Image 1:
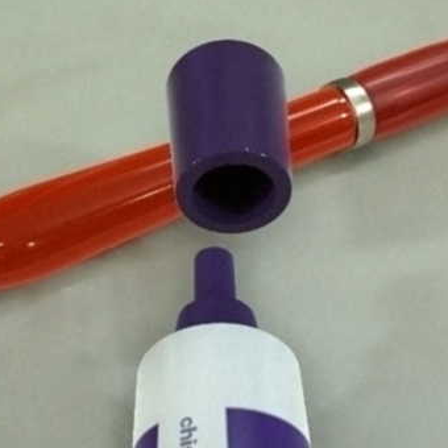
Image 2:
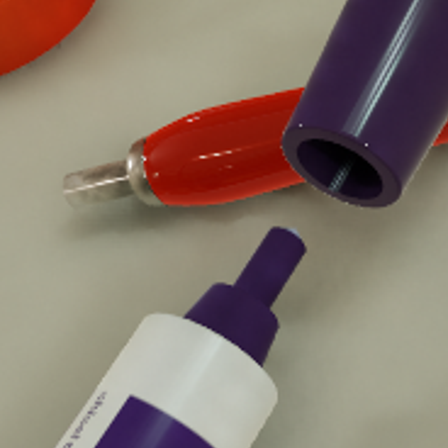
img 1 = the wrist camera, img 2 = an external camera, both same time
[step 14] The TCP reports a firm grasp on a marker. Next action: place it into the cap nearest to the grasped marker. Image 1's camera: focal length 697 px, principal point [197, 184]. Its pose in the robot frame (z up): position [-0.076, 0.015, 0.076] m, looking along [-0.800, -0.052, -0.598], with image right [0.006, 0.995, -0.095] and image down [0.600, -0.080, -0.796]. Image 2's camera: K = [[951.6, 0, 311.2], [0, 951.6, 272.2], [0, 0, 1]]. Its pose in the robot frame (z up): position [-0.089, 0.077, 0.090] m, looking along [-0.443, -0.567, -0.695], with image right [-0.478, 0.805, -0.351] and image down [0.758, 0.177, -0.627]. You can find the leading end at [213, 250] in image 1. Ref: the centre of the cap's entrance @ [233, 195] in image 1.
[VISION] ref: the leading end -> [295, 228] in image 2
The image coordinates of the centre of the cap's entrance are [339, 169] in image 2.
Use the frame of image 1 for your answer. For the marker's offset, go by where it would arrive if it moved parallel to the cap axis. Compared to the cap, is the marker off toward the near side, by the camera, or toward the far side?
Toward the far side, 1.9 mm.

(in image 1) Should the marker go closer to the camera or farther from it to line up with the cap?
Closer

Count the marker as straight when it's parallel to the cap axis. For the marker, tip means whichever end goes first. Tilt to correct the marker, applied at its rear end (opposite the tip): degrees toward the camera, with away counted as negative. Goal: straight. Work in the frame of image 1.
-6°

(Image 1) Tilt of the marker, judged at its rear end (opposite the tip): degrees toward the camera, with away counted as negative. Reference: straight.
6°

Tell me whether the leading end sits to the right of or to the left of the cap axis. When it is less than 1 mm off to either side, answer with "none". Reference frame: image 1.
Left

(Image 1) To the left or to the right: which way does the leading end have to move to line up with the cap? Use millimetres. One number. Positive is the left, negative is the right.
-3.1

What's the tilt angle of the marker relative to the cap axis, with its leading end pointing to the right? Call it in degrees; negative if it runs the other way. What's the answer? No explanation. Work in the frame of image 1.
0
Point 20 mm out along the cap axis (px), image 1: [243, 320]
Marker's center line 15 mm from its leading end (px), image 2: [230, 329]
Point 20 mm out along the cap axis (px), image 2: [261, 313]
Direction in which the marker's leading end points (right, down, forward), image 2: [0.47, -0.77, 0.43]
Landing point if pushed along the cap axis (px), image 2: [324, 176]
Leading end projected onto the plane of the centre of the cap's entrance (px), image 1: [211, 207]
